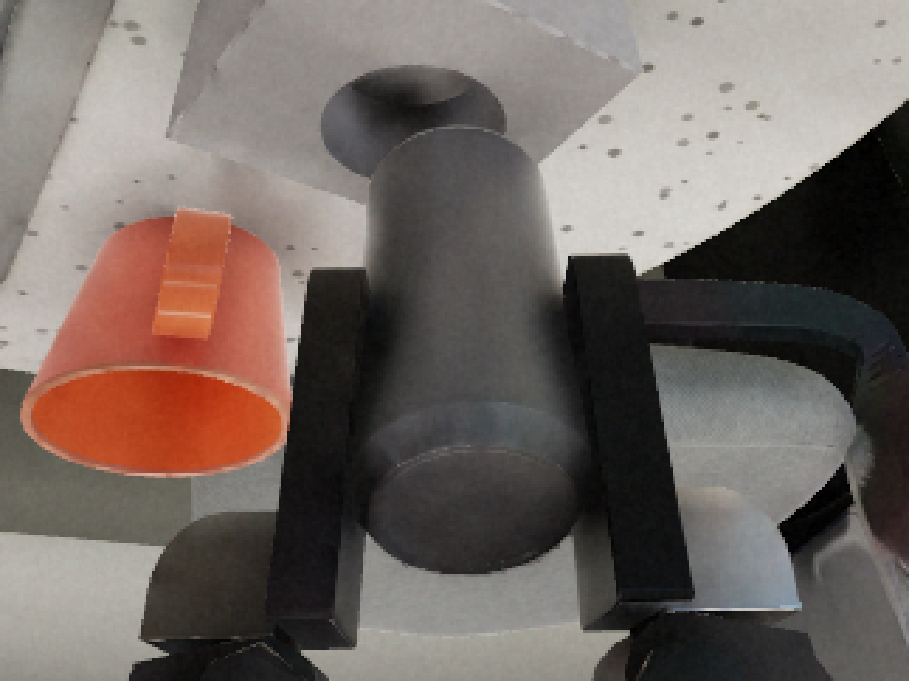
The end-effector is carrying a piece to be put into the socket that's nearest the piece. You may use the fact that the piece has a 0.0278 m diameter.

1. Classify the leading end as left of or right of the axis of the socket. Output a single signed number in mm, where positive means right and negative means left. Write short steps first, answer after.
Leading end at (456, 185), socket at (413, 129)
Gap along the axis ≈ 10.2 mm
Pushed straight in, it lands at (453, 134)
Its miss has a component of 39.6 px right
Scale that way ≈ 6.05 px/mm
Offset = 39.6 / 6.05 = 6.5 mm
Final answer: 6.5
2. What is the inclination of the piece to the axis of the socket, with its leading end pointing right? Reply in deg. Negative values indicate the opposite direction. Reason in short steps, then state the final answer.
Leading end at (456, 185)
50 mm back along its center line: (471, 475)
If it were straight, that would be at (474, 530)
The difference has a component of 3.3 px left
At about 8.76 px/mm, that's 3.3 / 8.76 = 0.4 mm
Its back end leans asin(0.4 / 50) = 0° that way
Final answer: 0
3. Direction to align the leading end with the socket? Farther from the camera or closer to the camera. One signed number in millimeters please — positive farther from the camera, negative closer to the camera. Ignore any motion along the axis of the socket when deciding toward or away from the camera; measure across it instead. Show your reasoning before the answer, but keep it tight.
Leading end at (456, 185), socket at (413, 129)
Gap along the axis ≈ 10.2 mm
Pushed straight in, it lands at (453, 134)
Its miss has a component of 7.3 px farther from the camera
Scale that way ≈ 3.89 px/mm
Offset = 7.3 / 3.89 = 1.9 mm
Final answer: -1.9
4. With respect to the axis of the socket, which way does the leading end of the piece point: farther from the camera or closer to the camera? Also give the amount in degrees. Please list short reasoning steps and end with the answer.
If it were straight, the piece would be seen about 54° from end-on
It's seen about 39° from end-on
Its back end leans 54 - 39 = 15° closer to the camera, so its leading end points farther from the camera
Final answer: farther, 15°
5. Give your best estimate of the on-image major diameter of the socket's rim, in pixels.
185 px
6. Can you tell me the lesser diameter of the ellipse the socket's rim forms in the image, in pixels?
120 px
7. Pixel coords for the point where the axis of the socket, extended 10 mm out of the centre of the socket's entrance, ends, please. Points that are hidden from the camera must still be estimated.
(414, 178)
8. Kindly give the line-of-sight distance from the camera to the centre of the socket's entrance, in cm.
15.1 cm
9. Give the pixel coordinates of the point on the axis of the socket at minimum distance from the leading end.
(414, 179)
